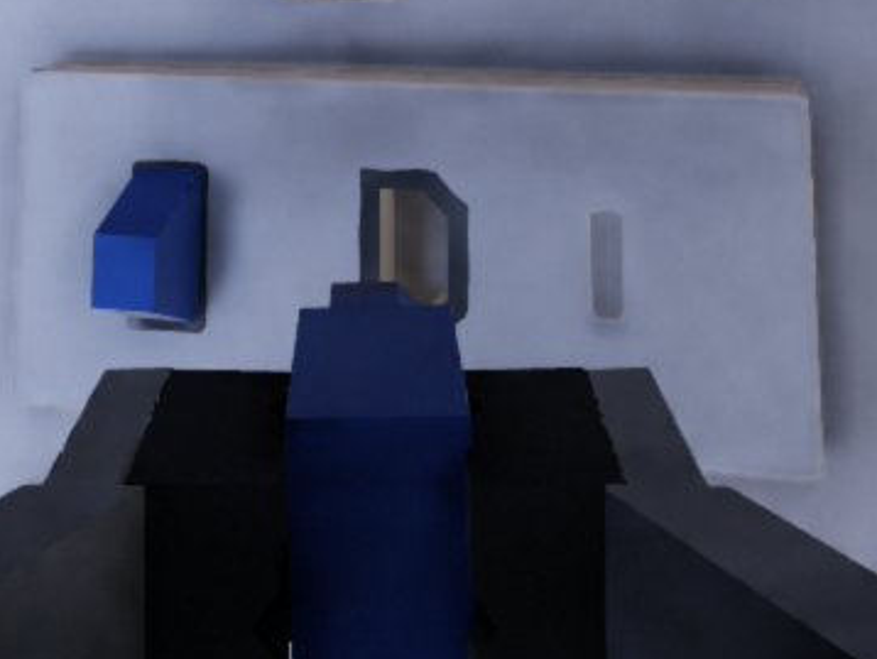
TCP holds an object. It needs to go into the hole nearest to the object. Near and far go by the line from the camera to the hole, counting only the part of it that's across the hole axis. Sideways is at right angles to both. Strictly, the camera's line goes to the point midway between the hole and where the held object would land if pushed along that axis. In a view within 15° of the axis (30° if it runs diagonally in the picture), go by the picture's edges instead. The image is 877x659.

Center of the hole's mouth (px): [412, 256]
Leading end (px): [379, 374]
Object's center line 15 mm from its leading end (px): [378, 472]
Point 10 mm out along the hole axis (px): [400, 276]
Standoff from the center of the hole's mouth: 58 mm
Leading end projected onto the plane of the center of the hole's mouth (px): [460, 216]
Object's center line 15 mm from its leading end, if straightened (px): [339, 450]
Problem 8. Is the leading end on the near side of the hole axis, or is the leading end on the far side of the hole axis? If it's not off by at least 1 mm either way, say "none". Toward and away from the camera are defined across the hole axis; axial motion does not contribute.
Near side
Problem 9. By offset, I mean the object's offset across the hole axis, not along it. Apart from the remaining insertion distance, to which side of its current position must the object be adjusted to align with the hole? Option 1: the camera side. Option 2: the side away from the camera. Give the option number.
2
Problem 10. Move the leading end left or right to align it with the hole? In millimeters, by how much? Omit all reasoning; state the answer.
3 mm left
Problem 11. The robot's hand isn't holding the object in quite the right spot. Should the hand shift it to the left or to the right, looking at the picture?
It should shift it to the left.
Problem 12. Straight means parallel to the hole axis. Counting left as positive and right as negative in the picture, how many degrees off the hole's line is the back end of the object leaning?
-13°
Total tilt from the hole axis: 13°
